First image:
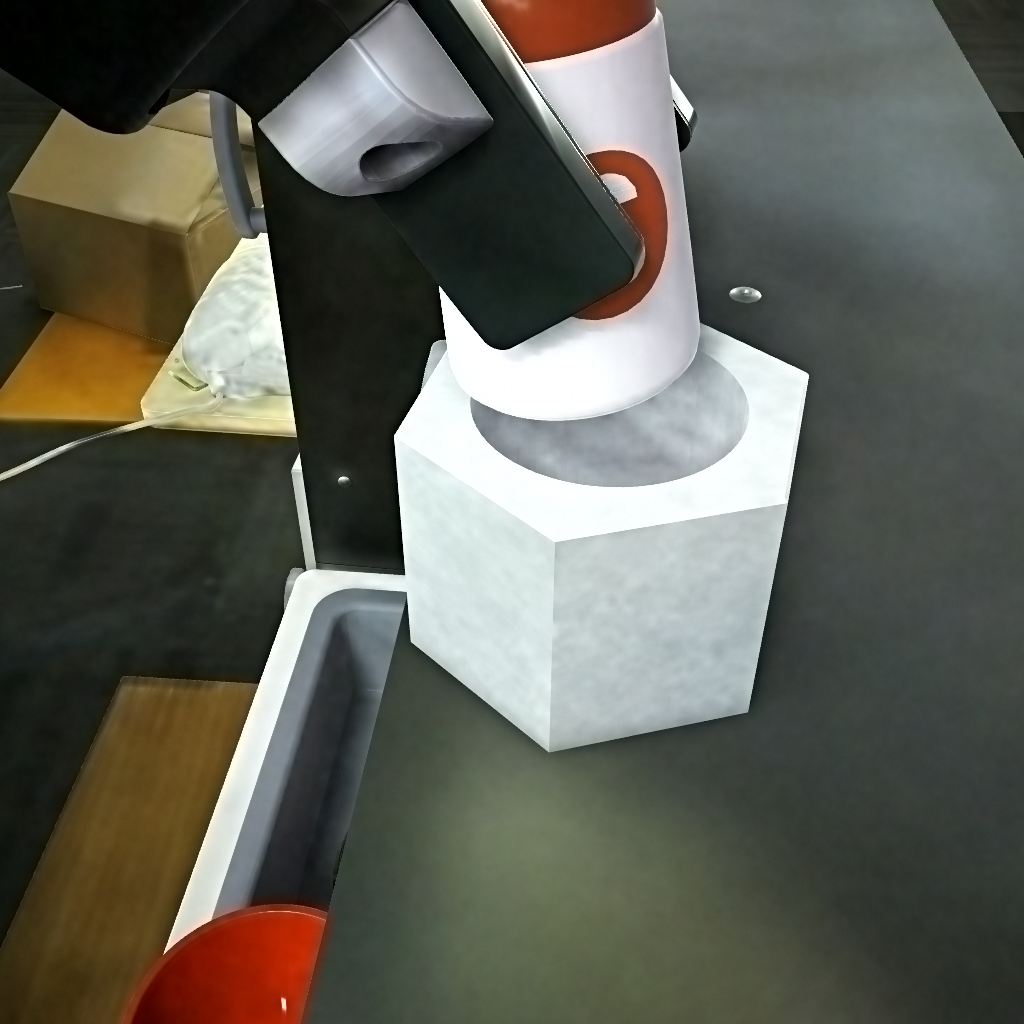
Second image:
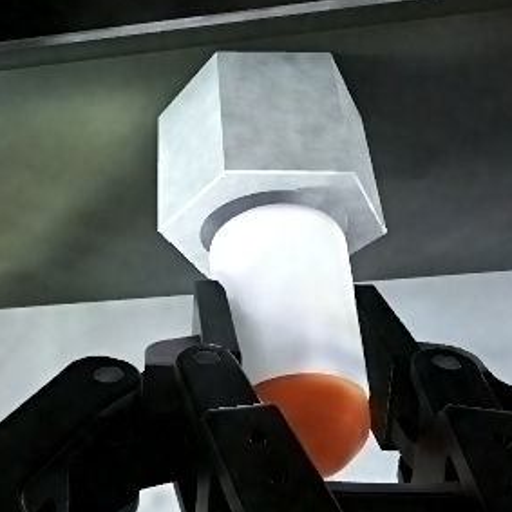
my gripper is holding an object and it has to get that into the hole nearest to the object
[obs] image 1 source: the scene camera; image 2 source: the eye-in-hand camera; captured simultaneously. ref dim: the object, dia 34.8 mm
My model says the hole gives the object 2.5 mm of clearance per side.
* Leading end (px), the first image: (575, 360)
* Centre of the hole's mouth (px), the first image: (608, 401)
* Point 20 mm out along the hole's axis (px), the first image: (616, 275)
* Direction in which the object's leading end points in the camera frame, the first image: [0.14, 0.79, 0.60]
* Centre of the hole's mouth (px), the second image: (272, 232)
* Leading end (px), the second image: (275, 243)
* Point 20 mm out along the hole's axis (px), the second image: (279, 299)
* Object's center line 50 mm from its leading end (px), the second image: (302, 425)
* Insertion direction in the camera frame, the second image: [0.00, -0.83, 0.56]
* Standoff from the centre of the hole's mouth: 6.3 mm
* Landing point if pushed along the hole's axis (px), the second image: (273, 223)
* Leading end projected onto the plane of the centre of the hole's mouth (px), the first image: (574, 398)
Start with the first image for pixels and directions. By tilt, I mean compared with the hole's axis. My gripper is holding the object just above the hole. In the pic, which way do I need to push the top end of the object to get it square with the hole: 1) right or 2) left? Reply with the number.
1
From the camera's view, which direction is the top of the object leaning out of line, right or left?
Left
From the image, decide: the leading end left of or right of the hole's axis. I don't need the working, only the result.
Left
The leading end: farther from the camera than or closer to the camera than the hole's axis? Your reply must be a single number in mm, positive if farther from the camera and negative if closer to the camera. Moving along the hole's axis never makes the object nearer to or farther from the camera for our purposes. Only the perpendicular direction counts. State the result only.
0.4
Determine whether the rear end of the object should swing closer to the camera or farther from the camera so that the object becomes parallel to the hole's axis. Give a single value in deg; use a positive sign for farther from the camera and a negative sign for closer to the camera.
-1.6
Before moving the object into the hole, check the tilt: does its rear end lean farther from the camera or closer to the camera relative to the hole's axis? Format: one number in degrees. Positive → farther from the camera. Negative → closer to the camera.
1.6
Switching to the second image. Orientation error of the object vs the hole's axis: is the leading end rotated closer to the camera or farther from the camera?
Farther
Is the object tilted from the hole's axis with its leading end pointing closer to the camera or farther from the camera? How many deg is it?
Farther, 8.0 degrees
